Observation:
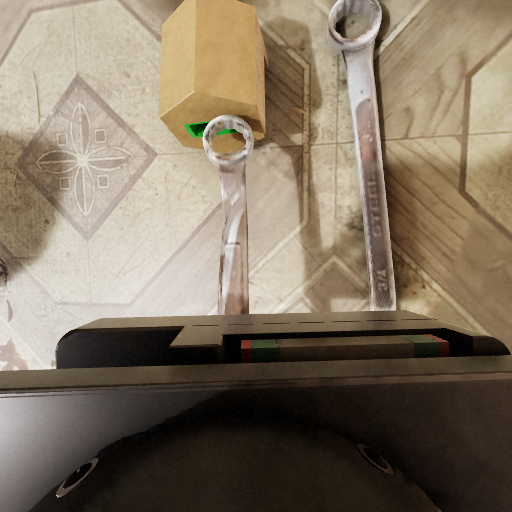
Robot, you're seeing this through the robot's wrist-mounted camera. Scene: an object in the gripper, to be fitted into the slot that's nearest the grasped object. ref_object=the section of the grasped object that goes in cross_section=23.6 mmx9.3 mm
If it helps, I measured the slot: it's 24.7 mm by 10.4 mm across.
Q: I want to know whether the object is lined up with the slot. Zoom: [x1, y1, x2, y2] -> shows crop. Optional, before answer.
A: [90, 0, 400, 310]
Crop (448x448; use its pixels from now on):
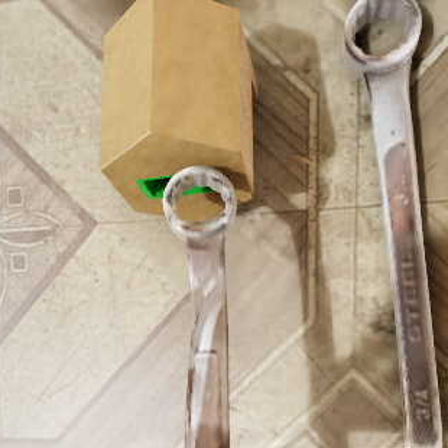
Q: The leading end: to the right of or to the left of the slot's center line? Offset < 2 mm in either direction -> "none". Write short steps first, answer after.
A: Leading end at (200, 171), slot at (180, 185)
Gap along the axis ≈ 0.9 mm
Pushed straight in, it lands at (200, 168)
Its miss has a component of 19.4 px to the right
Scale that way ≈ 2.97 px/mm
Offset = 19.4 / 2.97 = 6.5 mm
Answer: right
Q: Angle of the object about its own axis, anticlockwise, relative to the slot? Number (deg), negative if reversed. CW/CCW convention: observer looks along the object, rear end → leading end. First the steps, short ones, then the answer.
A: Across its leading end, its midline runs from (183, 171) to (217, 171)
Matched to the slot, that would run from (183, 173) to (217, 169)
So it's rolled about 12° clockwise
Answer: -12
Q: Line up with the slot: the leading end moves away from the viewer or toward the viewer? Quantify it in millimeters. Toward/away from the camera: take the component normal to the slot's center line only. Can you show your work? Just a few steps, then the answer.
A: Leading end at (200, 171), slot at (180, 185)
Gap along the axis ≈ 0.9 mm
Pushed straight in, it lands at (200, 168)
Its miss has a component of 17.7 px toward the viewer
Scale that way ≈ 1.75 px/mm
Offset = 17.7 / 1.75 = 10.1 mm
Answer: away, 10.1 mm
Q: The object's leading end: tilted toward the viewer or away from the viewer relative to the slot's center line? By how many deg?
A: toward, 4 deg
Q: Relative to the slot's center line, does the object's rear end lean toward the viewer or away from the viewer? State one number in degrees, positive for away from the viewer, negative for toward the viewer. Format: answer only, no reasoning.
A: 4
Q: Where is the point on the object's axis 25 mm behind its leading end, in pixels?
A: (200, 245)
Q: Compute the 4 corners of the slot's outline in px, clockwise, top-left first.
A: (141, 180), (211, 172), (218, 189), (153, 197)
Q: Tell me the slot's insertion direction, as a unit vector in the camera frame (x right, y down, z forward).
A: [-0.01, -0.99, 0.15]
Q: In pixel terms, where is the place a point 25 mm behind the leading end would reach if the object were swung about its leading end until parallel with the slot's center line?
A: (200, 243)
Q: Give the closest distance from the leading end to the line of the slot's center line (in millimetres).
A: 12.0 mm
